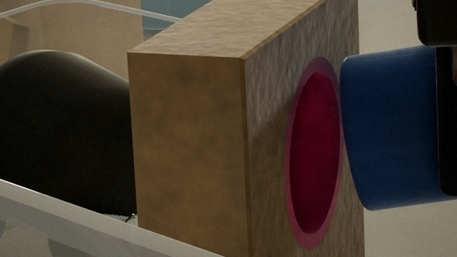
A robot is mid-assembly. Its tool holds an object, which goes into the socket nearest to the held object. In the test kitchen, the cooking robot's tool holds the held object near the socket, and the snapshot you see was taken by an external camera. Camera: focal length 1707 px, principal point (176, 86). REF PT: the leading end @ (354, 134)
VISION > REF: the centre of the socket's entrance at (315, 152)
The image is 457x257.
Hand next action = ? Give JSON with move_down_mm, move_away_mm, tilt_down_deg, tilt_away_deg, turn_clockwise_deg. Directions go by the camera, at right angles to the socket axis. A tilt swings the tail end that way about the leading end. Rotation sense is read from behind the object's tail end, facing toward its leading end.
{"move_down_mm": 3.9, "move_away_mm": -4.1, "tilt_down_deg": 12, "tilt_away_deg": -7, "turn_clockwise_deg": 0}
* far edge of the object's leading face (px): (366, 137)
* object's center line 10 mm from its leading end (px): (408, 126)
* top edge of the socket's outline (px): (321, 71)
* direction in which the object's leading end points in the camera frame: [-0.96, 0.15, 0.25]
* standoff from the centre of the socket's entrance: 6 mm
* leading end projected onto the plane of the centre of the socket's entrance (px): (323, 132)
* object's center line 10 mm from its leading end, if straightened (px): (407, 137)
